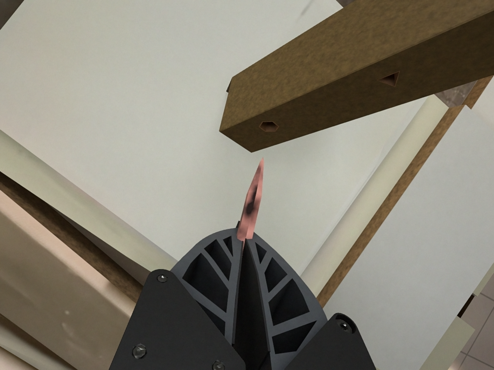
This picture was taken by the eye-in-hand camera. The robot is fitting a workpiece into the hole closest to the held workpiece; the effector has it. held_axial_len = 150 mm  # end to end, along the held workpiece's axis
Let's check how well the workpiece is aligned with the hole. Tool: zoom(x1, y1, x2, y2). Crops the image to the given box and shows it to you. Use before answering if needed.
zoom(200, 100, 310, 210)
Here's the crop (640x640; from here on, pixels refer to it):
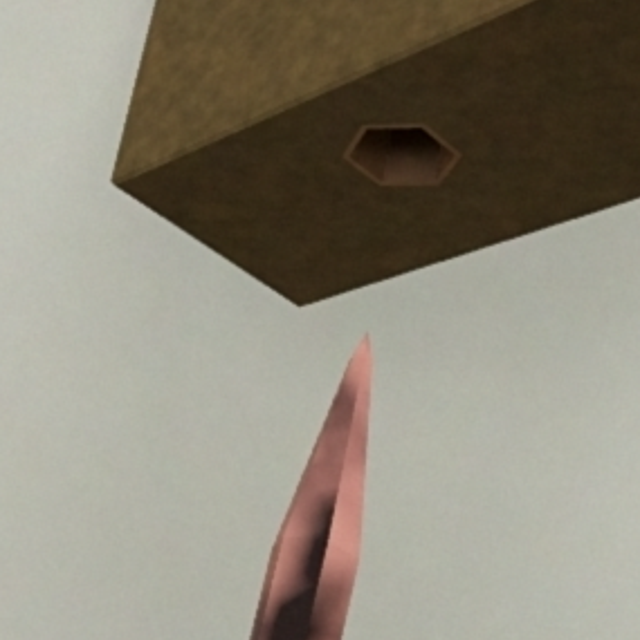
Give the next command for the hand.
Tilt the workpiece's back end 3 degrees right, pivoting on its leading end. Shift the workpiece 2 mm farther from the camera. Then guide it straight in.
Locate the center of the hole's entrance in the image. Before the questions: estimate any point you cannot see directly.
x=401, y=155
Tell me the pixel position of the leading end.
x=368, y=330
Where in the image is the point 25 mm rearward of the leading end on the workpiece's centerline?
x=301, y=613
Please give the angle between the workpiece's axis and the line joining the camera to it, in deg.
63 degrees
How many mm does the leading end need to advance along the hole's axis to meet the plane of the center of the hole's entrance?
19 mm
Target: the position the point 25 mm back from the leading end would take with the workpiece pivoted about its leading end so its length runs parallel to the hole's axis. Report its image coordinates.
x=319, y=615
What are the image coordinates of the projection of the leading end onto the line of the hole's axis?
x=369, y=343
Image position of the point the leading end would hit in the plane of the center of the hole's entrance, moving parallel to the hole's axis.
x=400, y=141
